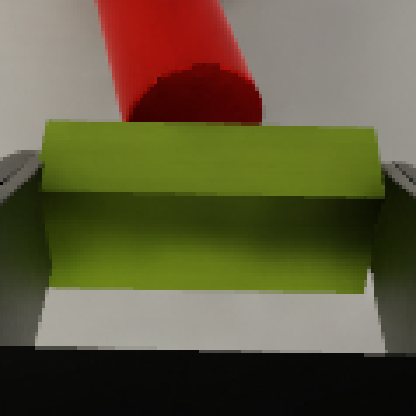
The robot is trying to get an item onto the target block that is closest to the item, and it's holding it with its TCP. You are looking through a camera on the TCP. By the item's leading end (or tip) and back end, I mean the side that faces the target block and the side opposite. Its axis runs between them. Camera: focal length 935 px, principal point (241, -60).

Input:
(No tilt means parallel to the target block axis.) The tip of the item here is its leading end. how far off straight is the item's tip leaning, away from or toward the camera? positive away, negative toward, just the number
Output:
-8°
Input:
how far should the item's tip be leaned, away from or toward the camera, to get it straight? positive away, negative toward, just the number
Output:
+8°
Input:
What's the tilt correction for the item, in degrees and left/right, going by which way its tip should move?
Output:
16° left
